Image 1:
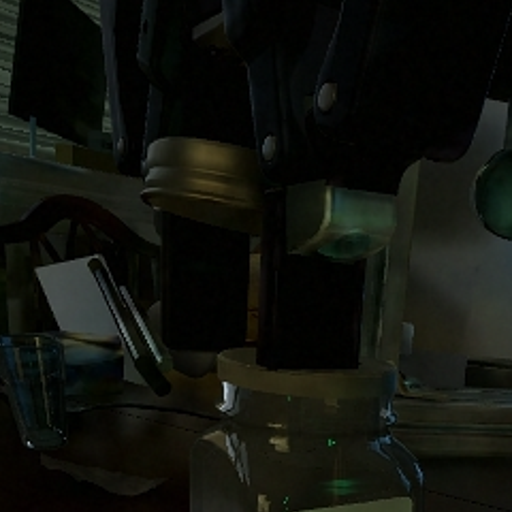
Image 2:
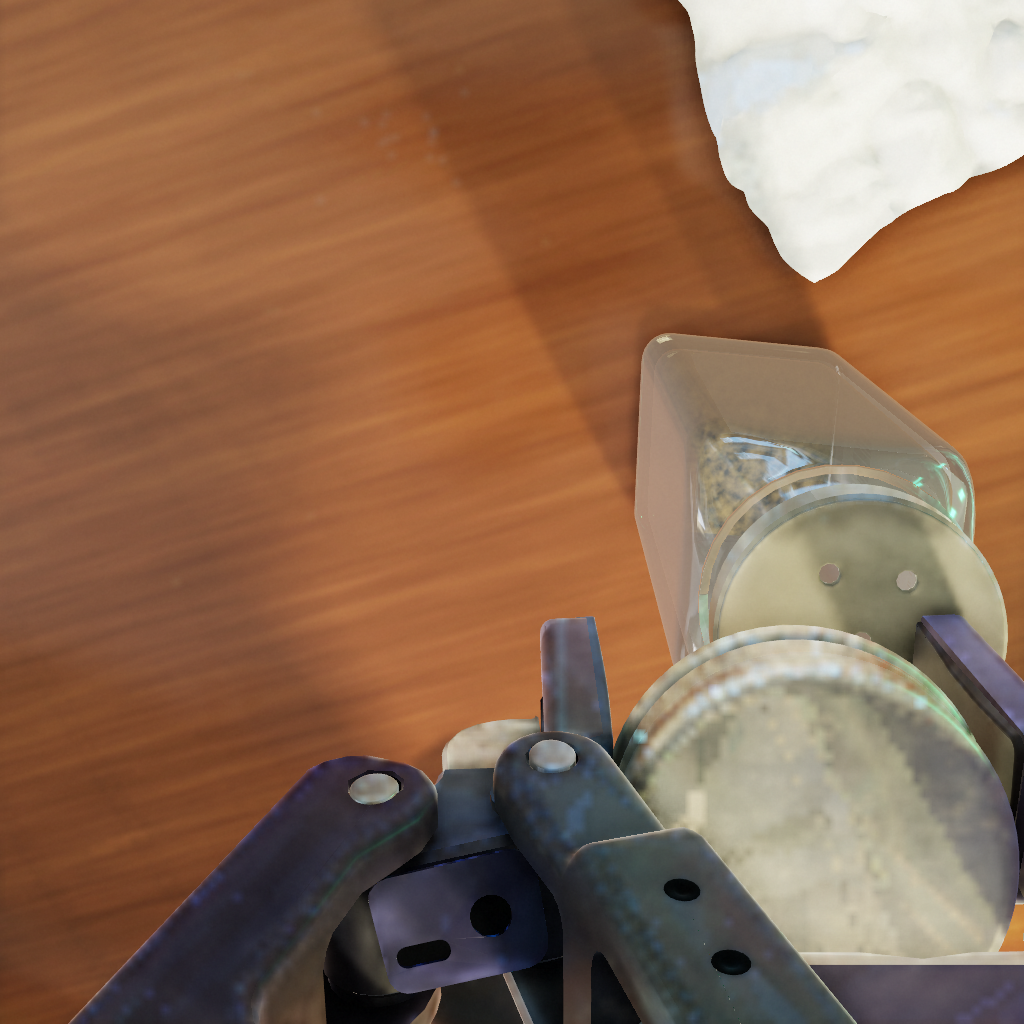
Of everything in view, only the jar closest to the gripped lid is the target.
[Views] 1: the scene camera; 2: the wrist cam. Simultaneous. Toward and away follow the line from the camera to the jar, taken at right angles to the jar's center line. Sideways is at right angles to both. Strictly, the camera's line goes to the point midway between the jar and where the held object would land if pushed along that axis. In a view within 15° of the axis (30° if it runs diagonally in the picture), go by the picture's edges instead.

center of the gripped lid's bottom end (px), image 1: (245, 224)
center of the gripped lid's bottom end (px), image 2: (797, 819)
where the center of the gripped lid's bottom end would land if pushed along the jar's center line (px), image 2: (748, 710)
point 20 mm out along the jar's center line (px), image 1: (315, 268)
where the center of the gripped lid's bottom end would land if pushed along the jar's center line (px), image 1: (238, 348)
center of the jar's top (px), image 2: (860, 645)

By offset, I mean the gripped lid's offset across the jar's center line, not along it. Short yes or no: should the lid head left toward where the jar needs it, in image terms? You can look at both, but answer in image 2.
No

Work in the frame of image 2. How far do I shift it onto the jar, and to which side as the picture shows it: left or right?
17.8 mm to the right

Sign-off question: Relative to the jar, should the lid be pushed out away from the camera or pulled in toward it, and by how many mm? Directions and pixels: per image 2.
In toward the camera, 0.6 mm

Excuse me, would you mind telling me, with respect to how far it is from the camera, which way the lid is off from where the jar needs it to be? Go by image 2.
Too far from the camera
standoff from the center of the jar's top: 28.4 mm
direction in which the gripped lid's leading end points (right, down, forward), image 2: [0.00, -0.18, 0.98]
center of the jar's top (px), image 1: (308, 358)
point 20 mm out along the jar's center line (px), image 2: (908, 710)
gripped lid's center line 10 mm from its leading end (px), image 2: (819, 858)

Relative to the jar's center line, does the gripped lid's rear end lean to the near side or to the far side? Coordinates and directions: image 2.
near side

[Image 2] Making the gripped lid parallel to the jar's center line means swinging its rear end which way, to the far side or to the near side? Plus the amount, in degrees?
far side, 6°

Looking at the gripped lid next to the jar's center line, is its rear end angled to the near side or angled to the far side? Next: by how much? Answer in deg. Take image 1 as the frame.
far side, 4°

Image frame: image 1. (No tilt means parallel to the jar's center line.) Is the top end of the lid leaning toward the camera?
No
